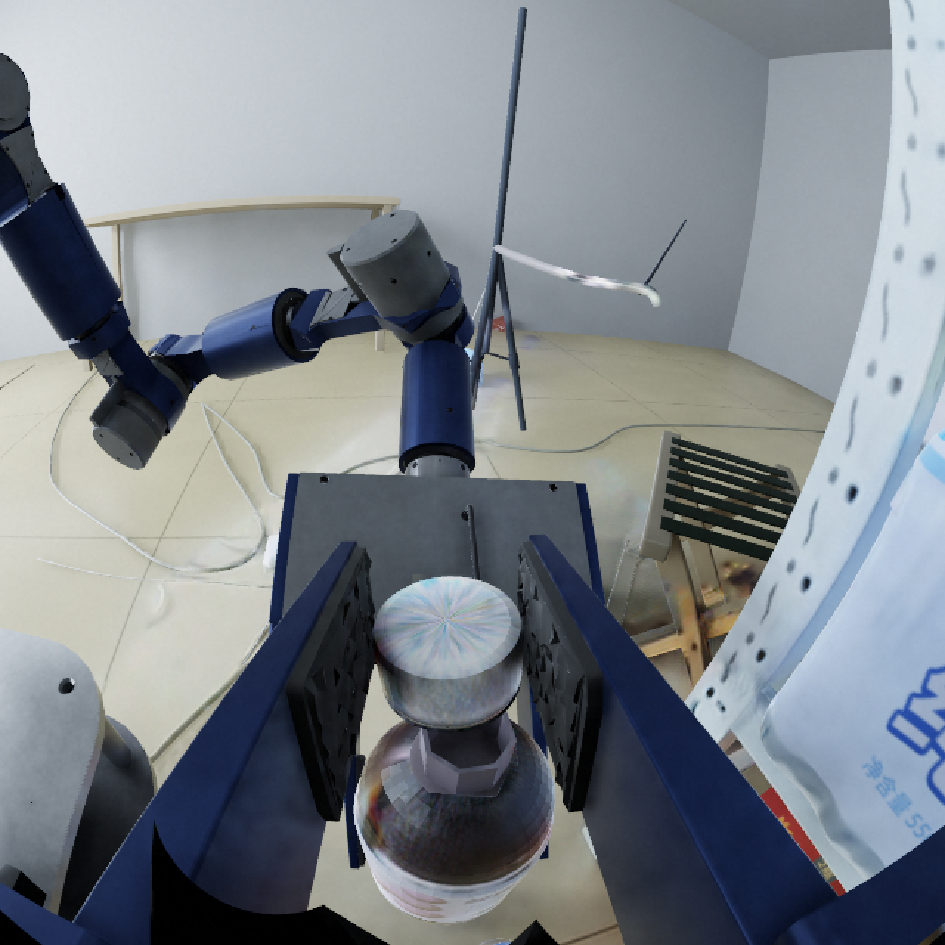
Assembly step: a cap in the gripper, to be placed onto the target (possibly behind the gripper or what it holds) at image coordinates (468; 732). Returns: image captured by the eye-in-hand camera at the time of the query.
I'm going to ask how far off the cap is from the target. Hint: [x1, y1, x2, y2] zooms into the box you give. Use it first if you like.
[300, 540, 590, 830]
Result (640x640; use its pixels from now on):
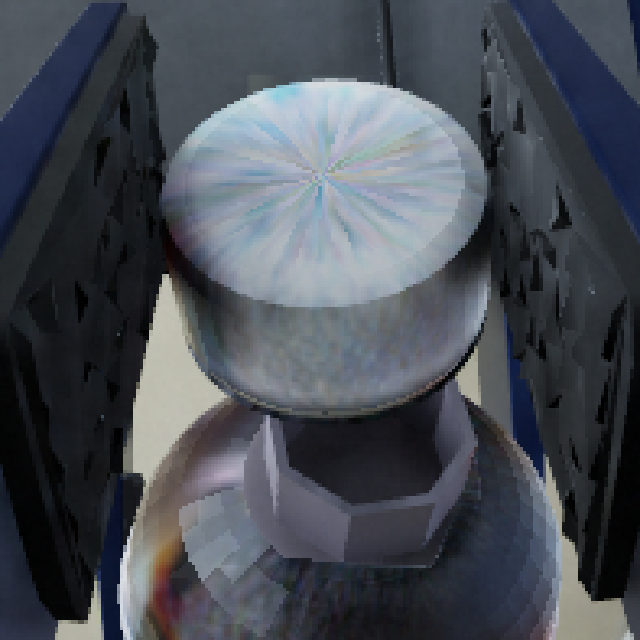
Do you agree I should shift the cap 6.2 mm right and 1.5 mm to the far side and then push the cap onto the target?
Not yet. Tilt the cap's top 7° right, pivoting on its leading end. Then make that move, and push it straight on.
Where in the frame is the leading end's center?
(333, 299)
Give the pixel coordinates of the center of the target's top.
(370, 423)
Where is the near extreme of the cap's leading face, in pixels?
(310, 425)
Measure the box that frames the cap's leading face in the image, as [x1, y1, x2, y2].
[182, 193, 485, 425]
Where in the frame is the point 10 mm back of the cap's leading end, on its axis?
(327, 235)
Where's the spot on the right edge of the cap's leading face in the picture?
(487, 306)
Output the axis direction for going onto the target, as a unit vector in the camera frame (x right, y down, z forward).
[-0.10, 0.88, 0.47]
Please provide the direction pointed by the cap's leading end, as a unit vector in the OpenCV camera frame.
[0.03, 0.89, 0.45]
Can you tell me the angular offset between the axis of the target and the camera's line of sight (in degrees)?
31°
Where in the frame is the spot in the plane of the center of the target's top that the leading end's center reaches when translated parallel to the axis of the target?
(318, 426)
